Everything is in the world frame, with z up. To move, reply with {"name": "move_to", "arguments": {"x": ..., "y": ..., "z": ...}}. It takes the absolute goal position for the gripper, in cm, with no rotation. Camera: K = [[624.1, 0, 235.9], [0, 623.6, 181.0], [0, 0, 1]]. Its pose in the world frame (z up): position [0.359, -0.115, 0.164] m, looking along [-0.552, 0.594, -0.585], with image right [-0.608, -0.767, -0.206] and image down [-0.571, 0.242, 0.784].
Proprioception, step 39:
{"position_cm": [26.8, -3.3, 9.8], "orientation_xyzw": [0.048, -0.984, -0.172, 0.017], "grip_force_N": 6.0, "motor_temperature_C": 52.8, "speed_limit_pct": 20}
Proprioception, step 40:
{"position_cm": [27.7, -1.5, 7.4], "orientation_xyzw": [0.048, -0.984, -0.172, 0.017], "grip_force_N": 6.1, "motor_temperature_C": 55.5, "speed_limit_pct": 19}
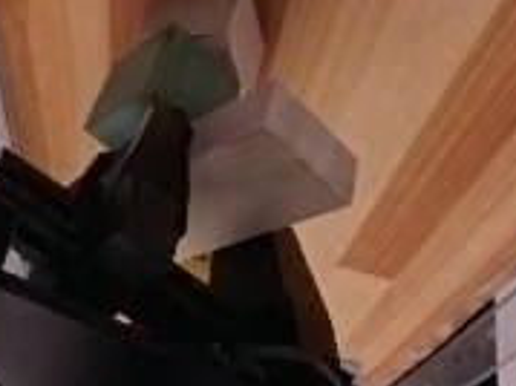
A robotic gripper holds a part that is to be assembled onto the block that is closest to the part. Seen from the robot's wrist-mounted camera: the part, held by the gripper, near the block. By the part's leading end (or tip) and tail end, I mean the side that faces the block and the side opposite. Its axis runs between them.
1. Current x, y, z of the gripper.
[27.7, -1.5, 7.4]
